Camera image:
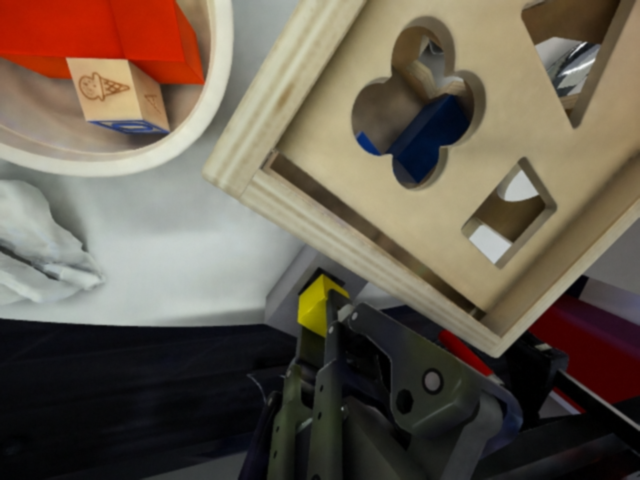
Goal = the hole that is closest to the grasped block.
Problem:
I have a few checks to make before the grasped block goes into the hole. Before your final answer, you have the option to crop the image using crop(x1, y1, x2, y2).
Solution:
crop(280, 240, 380, 340)
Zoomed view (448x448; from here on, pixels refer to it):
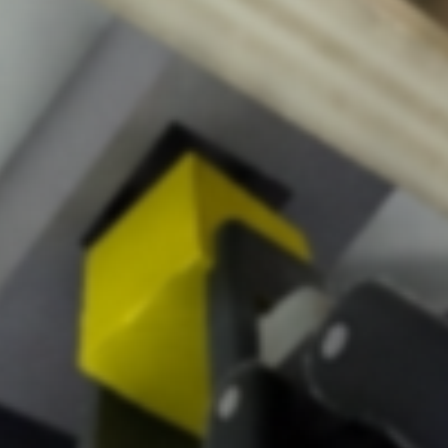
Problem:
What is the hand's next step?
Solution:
Tilt the grasped block's back end 10° right, pivoting on its leading end. Twist it 4° counterclockwise, as seen from its back end. Shift the grasped block 2 mm to the near side. Then guide it straight in.
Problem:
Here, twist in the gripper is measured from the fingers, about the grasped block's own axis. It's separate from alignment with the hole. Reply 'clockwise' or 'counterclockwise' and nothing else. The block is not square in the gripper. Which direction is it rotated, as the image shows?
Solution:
clockwise
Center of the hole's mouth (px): (188, 218)
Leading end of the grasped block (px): (196, 243)
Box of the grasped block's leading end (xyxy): [86, 149, 305, 329]
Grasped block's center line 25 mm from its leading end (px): (204, 336)
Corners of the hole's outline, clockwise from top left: (172, 119), (295, 192), (202, 308), (77, 244)
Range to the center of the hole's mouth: 18.8 cm
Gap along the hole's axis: 6 mm
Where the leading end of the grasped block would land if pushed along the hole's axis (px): (189, 227)
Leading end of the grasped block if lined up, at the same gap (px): (194, 233)
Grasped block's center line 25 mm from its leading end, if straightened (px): (229, 327)
